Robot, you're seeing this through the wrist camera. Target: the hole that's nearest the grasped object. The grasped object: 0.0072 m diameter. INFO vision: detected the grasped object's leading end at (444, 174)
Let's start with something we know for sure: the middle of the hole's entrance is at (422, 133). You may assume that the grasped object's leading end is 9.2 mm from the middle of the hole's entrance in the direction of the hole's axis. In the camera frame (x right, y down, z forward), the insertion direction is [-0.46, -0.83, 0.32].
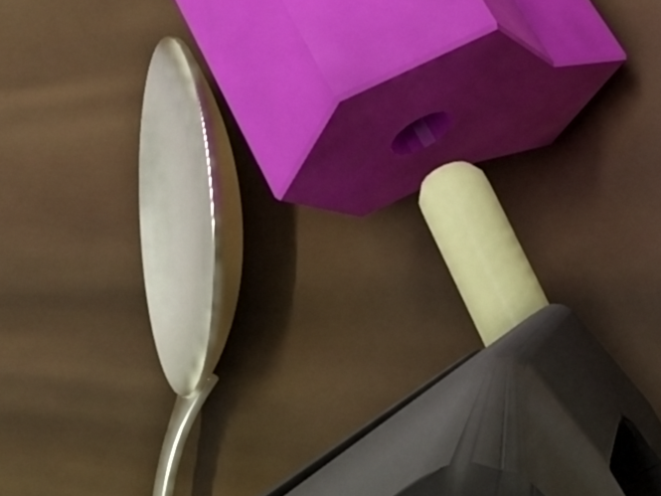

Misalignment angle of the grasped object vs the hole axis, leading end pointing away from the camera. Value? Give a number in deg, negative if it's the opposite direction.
6
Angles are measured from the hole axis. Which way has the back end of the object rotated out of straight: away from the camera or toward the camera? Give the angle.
Toward the camera, 6°
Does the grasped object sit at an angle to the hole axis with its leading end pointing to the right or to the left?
Right
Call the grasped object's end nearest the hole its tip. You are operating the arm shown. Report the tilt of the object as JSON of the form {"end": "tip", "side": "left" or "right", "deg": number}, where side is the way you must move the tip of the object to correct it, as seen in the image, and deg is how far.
{"end": "tip", "side": "left", "deg": 4}
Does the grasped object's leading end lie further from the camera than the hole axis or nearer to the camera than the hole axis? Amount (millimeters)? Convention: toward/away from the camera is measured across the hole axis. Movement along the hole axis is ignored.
9.2 mm nearer
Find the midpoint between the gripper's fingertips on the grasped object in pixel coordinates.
(553, 382)
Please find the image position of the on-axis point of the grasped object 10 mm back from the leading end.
(484, 256)
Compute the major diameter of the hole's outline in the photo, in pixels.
71
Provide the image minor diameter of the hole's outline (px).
28
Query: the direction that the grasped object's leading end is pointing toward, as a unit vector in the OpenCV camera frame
[-0.37, -0.83, 0.41]
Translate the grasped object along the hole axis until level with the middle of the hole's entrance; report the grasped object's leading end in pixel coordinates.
(403, 102)
